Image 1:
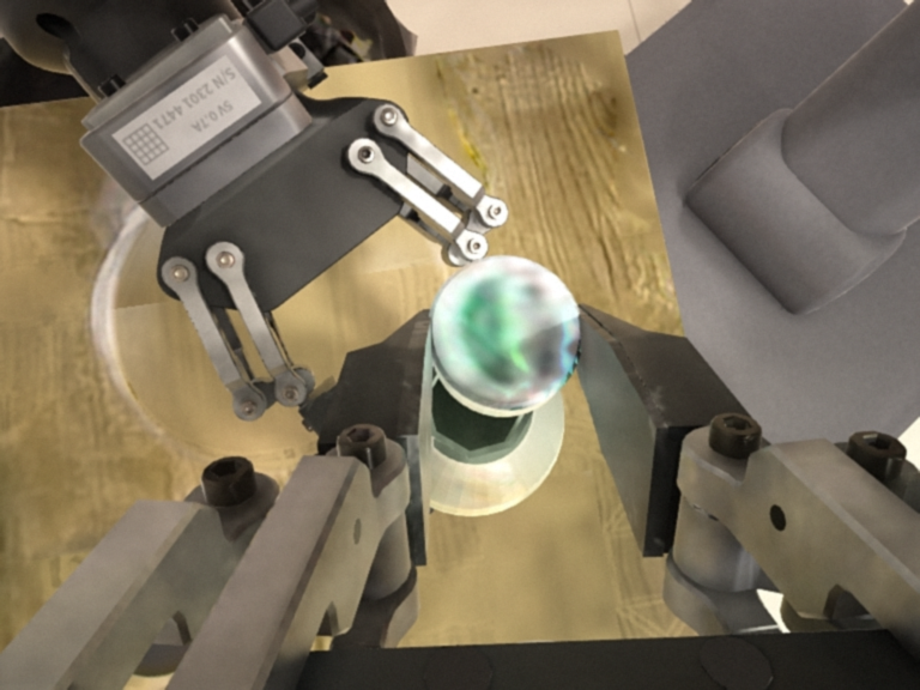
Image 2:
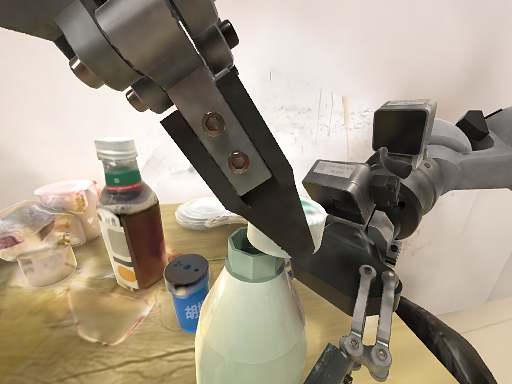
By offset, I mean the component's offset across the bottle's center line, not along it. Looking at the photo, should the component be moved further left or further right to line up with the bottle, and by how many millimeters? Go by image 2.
Further left, 11.8 mm
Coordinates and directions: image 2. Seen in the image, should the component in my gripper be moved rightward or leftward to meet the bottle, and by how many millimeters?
Leftward, 11.8 mm
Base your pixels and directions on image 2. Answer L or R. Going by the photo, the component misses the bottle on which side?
R
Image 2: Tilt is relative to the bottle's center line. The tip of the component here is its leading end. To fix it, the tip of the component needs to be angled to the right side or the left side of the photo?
It needs to be angled to the right side.
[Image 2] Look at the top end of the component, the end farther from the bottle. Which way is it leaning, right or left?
Right
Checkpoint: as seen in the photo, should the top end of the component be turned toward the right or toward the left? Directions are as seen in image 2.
left
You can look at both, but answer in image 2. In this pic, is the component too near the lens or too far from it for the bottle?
Too near
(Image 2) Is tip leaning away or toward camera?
toward
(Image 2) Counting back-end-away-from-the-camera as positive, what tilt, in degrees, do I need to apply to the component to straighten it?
-2 degrees
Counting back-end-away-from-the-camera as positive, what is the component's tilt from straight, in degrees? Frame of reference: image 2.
2 degrees
